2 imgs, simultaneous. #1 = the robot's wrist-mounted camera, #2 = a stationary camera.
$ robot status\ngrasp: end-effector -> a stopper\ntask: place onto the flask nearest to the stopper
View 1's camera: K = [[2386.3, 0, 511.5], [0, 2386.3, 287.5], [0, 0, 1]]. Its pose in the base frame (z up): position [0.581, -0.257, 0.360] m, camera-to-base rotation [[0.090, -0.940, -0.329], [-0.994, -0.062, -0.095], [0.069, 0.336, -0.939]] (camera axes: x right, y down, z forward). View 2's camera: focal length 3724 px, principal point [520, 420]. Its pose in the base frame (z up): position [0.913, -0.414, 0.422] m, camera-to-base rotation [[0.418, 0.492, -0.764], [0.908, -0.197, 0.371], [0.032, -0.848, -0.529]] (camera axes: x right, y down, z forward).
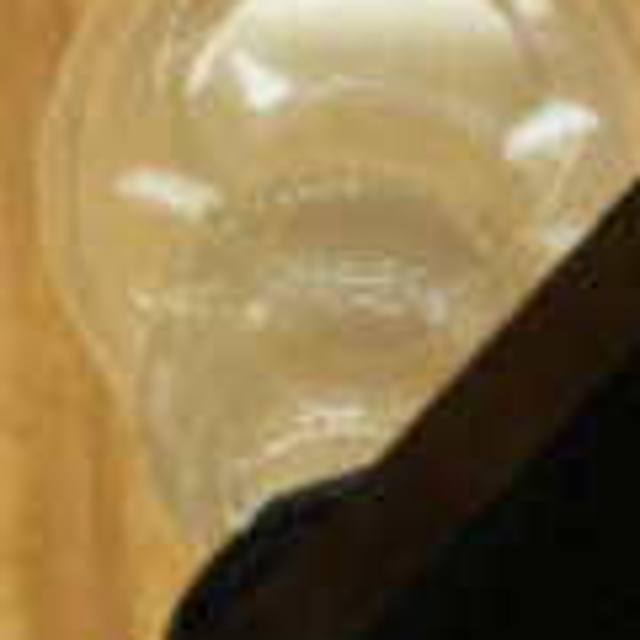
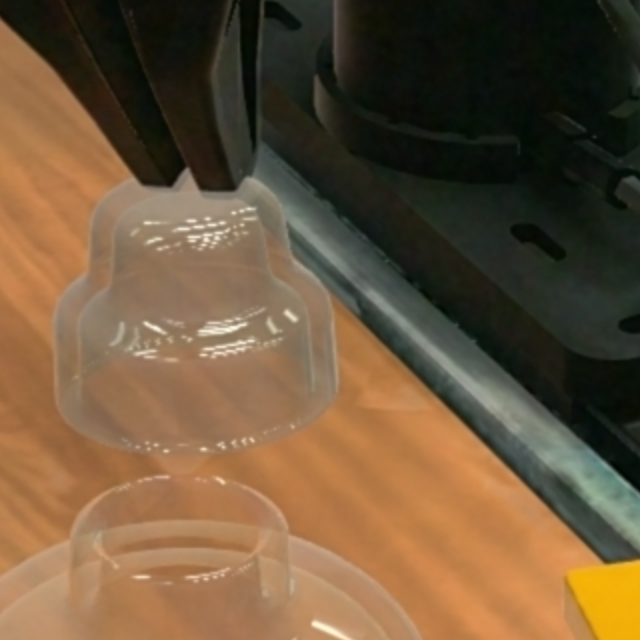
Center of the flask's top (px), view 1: [375, 286]
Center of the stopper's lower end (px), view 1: [349, 355]
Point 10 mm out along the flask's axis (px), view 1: [377, 321]
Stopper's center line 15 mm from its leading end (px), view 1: [348, 435]
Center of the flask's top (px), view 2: [179, 525]
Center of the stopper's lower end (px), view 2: [197, 396]
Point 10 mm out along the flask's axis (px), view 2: [178, 465]
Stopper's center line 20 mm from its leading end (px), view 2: [189, 263]
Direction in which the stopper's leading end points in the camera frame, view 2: [0.02, 0.90, 0.44]
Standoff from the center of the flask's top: 20.9 mm
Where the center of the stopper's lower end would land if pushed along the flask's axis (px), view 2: [199, 522]
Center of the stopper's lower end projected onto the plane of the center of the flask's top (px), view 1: [347, 281]
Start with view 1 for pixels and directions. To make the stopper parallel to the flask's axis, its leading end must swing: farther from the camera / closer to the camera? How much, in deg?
7° farther
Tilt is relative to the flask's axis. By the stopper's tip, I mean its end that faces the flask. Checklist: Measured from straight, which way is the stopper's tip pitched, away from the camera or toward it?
The tip is pitched 7° toward the camera.
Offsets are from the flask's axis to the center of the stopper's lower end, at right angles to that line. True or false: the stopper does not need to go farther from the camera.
False
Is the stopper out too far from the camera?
No
